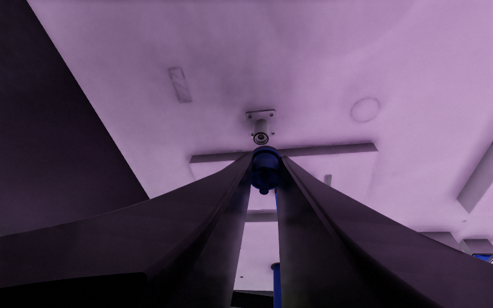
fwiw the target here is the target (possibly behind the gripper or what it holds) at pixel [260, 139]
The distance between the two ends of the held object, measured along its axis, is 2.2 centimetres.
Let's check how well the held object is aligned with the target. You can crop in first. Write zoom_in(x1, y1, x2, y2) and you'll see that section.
zoom_in(200, 100, 320, 220)
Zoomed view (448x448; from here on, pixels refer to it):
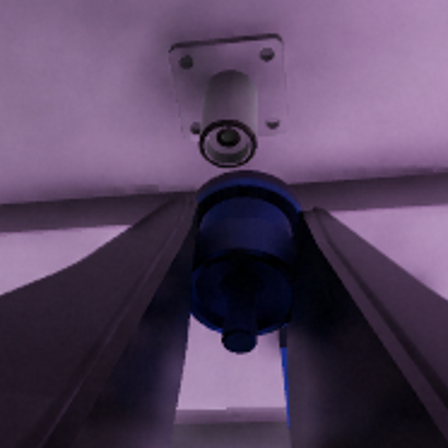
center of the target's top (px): (227, 146)
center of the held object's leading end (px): (246, 215)
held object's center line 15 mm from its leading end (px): (241, 296)
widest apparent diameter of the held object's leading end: 117 px
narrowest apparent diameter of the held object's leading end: 91 px
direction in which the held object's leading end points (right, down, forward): [0.10, -0.59, 0.80]
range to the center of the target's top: 11.9 cm
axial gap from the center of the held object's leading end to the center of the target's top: 17.7 mm
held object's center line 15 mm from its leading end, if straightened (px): (244, 299)
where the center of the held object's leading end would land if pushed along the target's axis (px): (247, 137)
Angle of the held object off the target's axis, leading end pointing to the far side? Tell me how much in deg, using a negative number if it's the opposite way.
1.6
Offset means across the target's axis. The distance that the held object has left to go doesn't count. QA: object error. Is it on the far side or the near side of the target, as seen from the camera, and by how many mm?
Near side, 1.7 mm
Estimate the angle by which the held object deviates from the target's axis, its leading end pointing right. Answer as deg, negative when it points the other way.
1.2
